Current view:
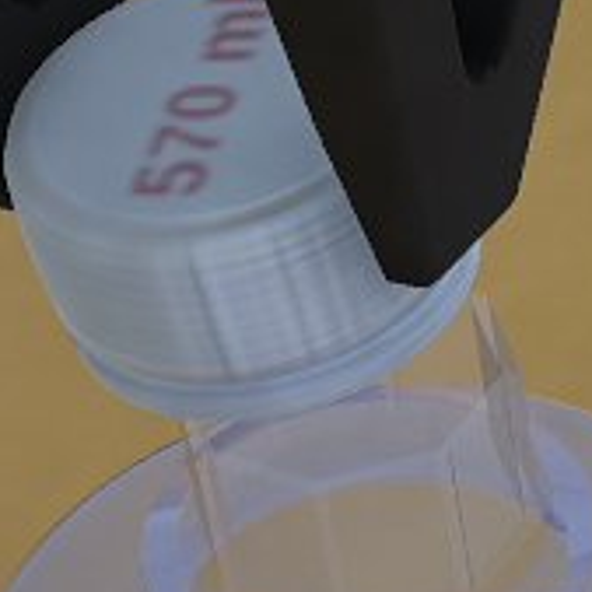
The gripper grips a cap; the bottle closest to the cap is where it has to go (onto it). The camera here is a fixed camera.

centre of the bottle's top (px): [343, 373]
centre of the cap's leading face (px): [276, 278]
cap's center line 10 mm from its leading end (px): [244, 179]
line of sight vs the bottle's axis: 51.2°
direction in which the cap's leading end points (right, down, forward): [0.19, 0.73, 0.66]
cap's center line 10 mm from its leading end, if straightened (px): [256, 173]
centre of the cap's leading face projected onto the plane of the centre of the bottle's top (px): [296, 379]

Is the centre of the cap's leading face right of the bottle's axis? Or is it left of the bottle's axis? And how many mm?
3.7 mm left

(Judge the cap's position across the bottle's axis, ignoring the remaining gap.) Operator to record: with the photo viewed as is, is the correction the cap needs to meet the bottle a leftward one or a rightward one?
Rightward

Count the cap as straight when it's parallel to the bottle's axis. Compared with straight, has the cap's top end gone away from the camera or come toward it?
Toward

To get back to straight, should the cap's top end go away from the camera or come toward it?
Away

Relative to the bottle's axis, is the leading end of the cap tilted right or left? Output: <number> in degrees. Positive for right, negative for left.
+5.6

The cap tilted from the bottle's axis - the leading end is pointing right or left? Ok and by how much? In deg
5.6° right

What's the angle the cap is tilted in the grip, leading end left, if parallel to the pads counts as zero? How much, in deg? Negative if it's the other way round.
-0.4
